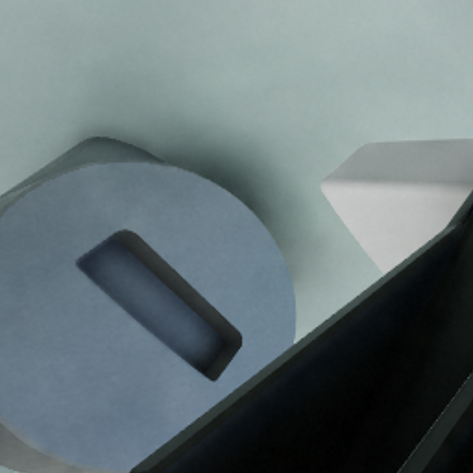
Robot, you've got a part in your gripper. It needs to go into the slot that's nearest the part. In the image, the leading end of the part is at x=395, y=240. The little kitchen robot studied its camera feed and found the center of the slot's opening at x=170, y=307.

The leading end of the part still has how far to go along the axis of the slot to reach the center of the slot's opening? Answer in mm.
97.2 mm
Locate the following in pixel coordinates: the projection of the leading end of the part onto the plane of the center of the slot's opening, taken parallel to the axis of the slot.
x=157, y=307
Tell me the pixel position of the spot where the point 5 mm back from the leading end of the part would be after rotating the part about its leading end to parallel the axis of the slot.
x=410, y=236
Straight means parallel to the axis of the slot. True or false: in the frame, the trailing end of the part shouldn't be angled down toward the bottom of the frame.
True
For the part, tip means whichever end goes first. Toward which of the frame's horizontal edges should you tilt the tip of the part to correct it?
Toward the bottom edge
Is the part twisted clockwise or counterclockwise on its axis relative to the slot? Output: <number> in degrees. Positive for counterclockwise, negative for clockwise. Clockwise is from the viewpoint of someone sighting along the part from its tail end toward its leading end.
5
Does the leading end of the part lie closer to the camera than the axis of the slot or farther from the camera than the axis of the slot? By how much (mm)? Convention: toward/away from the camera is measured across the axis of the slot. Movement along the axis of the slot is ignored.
4.1 mm closer
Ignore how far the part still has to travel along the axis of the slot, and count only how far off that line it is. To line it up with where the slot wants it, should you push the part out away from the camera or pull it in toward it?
Push out
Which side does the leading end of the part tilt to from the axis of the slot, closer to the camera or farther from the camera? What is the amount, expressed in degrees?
15° farther
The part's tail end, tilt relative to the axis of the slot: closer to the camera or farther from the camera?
Closer
